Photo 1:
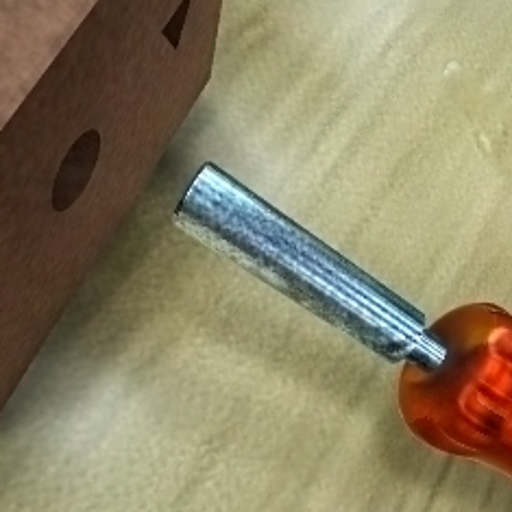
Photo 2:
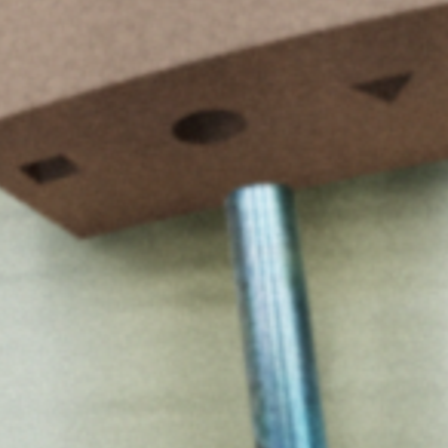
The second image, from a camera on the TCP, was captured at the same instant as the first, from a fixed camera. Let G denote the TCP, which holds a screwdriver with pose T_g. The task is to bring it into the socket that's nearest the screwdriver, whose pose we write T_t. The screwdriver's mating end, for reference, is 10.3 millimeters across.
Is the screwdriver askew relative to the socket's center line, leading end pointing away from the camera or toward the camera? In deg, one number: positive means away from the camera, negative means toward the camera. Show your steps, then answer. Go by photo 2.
If it were straight, the screwdriver would be seen about 67° from end-on
It's seen about 73° from end-on
Its back end leans 73 - 67 = 6° away from the camera, so its leading end points toward the camera
=> -6
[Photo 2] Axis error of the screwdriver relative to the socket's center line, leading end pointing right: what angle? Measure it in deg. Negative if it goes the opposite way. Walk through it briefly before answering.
Leading end at (259, 192)
30 mm back along its center line: (284, 394)
If it were straight, that would be at (283, 391)
The difference has a component of 1.7 px right
At about 7.1 px/mm, that's 1.7 / 7.1 = 0.2 mm
Its back end leans asin(0.2 / 30) = 0° that way
=> 0
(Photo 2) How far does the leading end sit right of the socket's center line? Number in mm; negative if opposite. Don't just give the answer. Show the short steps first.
Leading end at (259, 192), socket at (209, 127)
Gap along the axis ≈ 11.8 mm
Pushed straight in, it lands at (251, 121)
Its miss has a component of 42.1 px right
Scale that way ≈ 6.66 px/mm
Offset = 42.1 / 6.66 = 6.3 mm
=> 6.3
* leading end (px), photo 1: (188, 190)
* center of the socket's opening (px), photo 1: (76, 171)
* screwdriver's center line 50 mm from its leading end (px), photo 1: (447, 366)
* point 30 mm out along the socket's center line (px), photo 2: (229, 316)
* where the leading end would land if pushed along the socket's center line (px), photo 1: (102, 139)
